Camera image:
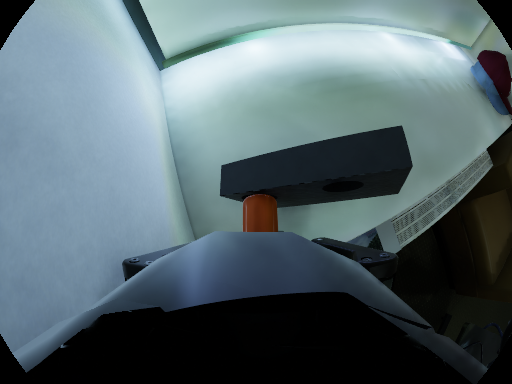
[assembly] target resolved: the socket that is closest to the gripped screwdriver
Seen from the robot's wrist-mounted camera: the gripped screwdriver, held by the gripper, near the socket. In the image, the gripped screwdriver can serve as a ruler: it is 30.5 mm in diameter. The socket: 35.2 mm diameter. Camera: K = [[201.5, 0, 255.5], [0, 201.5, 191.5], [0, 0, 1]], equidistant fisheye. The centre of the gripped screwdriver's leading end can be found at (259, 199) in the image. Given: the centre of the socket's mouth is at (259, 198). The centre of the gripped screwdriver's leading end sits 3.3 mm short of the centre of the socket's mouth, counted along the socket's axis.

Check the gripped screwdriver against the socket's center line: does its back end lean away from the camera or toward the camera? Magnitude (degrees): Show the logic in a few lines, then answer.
If it were straight, the gripped screwdriver would be seen about 79° from end-on
It's seen about 67° from end-on
Its back end leans 79 - 67 = 12° toward the camera, so its leading end points away from the camera
Answer: Toward, 12°

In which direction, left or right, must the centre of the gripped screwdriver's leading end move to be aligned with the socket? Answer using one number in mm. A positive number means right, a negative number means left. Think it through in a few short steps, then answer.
Leading end at (259, 199), socket at (259, 198)
Gap along the axis ≈ 3.3 mm
Pushed straight in, it lands at (259, 195)
Its miss has a component of 0.3 px right
Scale that way ≈ 1.07 px/mm
Offset = 0.3 / 1.07 = 0.3 mm
Answer: -0.3

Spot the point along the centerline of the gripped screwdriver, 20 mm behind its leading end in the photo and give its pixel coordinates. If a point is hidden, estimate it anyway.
(260, 220)

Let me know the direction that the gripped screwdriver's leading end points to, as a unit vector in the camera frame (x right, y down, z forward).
[-0.01, -0.91, 0.42]

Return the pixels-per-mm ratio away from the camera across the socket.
0.2

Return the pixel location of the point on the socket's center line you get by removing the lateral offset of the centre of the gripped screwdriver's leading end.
(259, 201)
